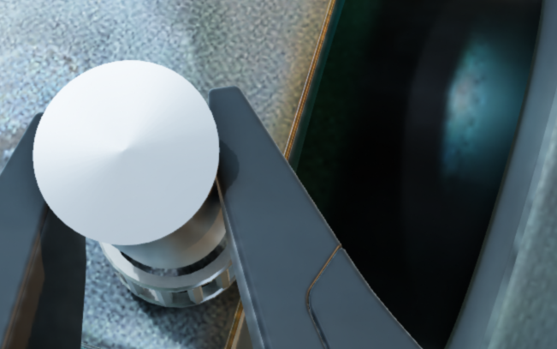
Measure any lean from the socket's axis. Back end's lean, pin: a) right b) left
b

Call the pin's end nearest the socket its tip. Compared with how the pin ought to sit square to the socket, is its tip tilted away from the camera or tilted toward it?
Away from the camera

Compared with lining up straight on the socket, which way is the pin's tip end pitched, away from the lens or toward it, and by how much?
Away from the lens, 8°
